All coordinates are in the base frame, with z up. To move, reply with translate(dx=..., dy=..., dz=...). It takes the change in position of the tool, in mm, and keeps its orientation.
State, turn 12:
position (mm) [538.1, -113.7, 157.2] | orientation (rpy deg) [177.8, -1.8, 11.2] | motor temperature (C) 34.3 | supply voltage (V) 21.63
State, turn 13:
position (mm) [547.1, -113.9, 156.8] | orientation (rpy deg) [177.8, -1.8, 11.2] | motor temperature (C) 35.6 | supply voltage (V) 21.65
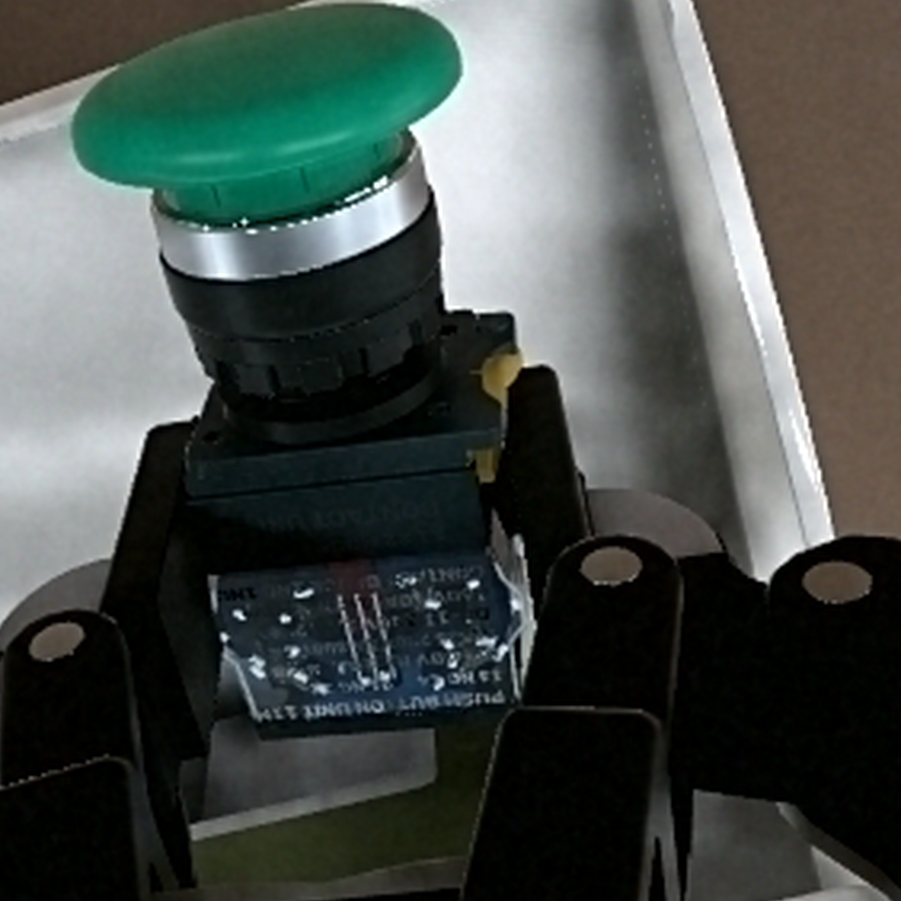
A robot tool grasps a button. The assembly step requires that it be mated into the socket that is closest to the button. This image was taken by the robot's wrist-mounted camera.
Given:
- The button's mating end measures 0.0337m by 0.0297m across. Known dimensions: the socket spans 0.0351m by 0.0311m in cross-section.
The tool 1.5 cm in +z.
translate(dx=0.0, dy=0.0, dz=15.0)
